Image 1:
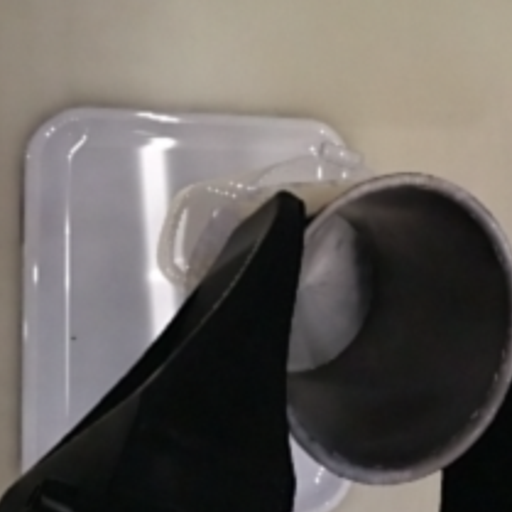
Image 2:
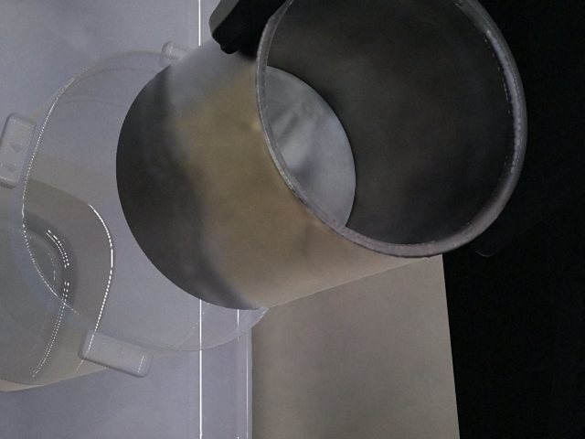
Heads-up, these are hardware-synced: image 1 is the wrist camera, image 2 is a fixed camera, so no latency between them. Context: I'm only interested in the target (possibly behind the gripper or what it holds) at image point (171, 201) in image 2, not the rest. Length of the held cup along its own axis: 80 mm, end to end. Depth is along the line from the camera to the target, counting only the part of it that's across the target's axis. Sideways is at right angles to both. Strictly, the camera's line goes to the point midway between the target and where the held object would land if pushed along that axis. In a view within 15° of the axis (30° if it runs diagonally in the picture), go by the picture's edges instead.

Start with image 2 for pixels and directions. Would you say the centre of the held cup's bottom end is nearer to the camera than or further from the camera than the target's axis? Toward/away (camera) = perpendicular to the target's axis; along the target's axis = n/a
Further

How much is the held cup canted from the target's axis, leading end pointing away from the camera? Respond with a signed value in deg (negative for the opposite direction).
0

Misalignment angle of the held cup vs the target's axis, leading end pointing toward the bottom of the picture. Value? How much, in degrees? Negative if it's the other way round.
1

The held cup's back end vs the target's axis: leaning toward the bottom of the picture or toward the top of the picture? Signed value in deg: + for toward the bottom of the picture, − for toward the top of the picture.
-1

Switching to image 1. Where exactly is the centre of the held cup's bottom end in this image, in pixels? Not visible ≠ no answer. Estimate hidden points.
[286, 282]

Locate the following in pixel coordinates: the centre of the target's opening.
[327, 258]

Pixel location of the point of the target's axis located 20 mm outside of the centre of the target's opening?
[352, 262]

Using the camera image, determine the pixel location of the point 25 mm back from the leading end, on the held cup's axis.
[315, 292]

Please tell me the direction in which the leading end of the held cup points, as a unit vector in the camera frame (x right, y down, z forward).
[-0.49, 0.05, 0.87]

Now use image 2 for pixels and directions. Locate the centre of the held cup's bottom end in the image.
[239, 178]

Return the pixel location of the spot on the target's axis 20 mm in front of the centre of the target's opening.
[203, 186]

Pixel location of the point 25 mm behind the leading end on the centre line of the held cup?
[283, 157]

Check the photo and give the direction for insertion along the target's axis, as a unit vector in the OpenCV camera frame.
[-0.47, 0.18, 0.87]

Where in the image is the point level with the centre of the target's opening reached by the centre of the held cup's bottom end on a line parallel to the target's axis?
[233, 181]

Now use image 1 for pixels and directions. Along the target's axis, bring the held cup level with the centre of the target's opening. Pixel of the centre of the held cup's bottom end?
[282, 281]

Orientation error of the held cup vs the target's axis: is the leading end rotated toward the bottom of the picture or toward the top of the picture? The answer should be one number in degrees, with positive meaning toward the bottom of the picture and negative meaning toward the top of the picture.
-1

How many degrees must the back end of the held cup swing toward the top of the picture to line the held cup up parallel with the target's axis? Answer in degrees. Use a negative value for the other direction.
1

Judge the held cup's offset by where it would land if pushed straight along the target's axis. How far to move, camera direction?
15.2 mm away from the camera.

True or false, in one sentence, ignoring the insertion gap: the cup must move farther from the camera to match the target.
True, it must move farther from the camera.
